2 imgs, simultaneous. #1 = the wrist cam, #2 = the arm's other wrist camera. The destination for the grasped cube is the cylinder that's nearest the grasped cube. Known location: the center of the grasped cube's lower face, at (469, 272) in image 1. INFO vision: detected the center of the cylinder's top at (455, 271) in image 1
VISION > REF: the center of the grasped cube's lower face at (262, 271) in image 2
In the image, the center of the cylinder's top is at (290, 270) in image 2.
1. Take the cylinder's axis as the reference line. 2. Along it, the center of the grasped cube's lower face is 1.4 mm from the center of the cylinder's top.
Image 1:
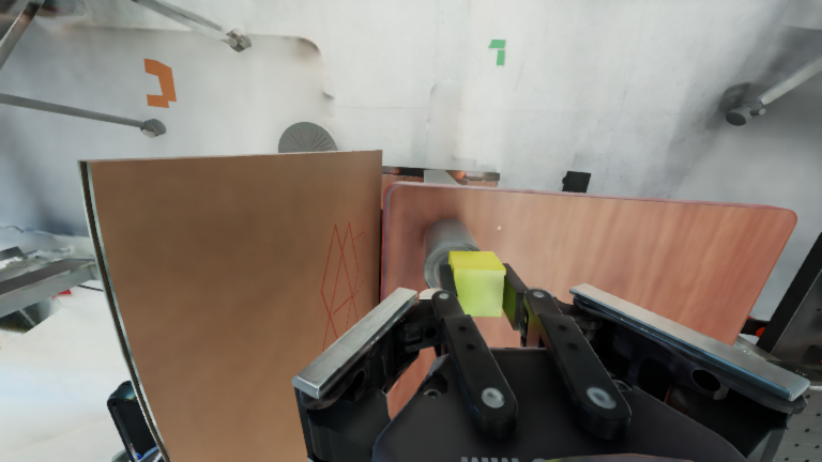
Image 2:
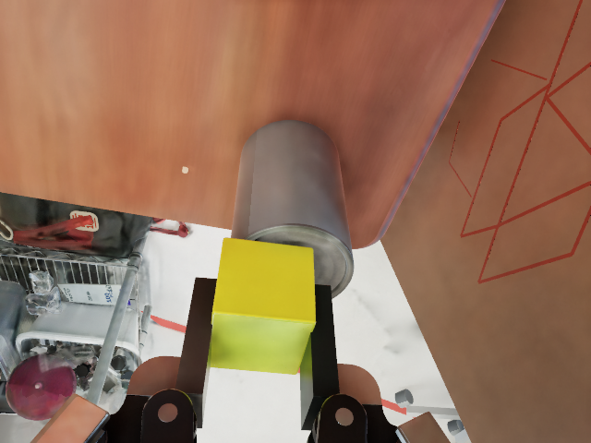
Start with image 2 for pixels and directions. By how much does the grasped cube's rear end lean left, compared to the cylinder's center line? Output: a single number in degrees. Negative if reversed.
1
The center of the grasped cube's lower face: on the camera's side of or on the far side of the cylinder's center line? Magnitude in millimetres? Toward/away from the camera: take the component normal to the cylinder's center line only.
1 mm to the camera's side
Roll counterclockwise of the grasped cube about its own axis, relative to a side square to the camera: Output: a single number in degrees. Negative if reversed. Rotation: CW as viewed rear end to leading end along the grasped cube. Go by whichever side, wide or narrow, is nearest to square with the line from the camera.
-5
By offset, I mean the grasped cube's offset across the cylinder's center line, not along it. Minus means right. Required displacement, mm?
-9 mm
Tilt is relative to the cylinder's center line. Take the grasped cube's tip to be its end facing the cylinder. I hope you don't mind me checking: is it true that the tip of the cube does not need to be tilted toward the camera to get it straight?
Yes
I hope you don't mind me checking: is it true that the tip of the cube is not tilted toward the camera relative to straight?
No
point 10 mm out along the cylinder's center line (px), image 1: (456, 278)
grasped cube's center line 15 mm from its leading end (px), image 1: (473, 282)
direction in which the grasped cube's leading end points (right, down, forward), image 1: [0.04, -0.27, 0.96]
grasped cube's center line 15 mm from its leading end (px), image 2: (260, 308)
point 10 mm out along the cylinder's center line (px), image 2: (291, 293)
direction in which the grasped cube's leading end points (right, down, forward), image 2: [0.00, -0.70, 0.71]
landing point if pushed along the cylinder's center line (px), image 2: (263, 268)
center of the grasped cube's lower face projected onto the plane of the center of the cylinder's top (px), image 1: (469, 271)
